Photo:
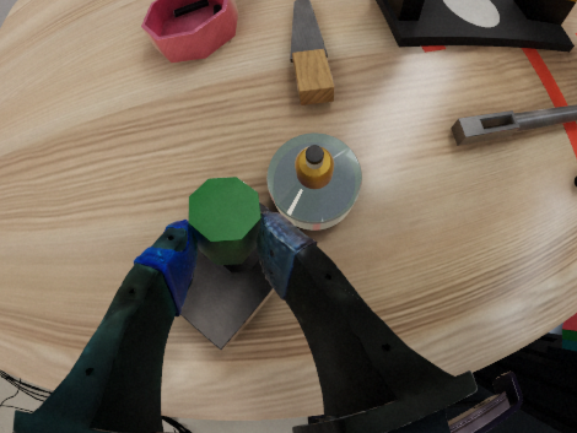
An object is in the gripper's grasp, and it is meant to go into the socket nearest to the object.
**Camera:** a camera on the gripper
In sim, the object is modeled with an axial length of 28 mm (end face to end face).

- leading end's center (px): (227, 237)
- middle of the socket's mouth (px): (233, 240)
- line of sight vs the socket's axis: 16°
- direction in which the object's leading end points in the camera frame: [-0.04, 0.57, 0.82]
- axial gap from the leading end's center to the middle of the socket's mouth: 9 mm
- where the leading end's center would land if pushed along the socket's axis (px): (233, 239)
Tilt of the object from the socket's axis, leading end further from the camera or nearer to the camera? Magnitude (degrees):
further, 7°
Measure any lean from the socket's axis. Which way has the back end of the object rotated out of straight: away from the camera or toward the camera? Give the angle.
Toward the camera, 7°
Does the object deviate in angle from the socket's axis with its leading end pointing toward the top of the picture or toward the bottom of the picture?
down
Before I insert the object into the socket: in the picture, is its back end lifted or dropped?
Lifted
